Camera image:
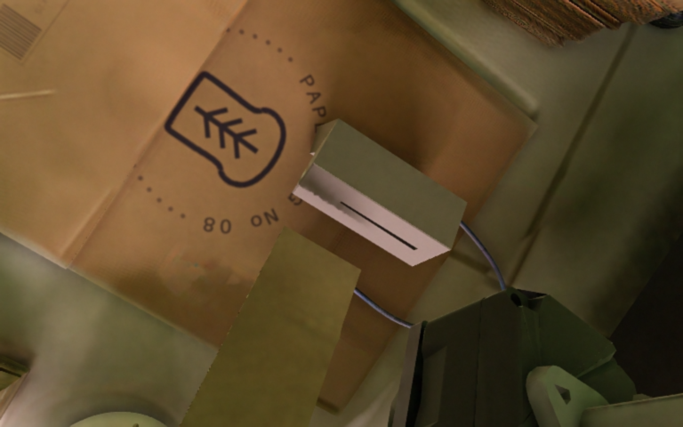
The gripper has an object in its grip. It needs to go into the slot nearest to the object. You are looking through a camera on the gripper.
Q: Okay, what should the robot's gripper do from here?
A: Swing the object's back end 4° to the left and 15° away from the viewer, pivoting on its leading end. Shift the object 2.1 cm to the right and 0.4 cm toward the viewer. Then guide it straight in.

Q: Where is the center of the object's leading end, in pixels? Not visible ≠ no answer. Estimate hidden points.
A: x=323, y=248

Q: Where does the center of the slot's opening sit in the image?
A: x=378, y=226

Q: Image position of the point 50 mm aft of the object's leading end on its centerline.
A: x=286, y=335

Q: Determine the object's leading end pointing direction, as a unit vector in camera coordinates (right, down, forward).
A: [0.28, -0.68, 0.68]

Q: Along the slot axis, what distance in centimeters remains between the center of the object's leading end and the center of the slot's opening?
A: 2.2 cm

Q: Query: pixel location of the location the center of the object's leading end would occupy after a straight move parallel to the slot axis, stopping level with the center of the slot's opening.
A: x=341, y=212

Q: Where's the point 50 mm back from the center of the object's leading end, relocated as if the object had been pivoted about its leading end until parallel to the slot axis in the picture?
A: x=276, y=341

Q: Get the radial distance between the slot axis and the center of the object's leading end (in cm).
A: 2.1 cm
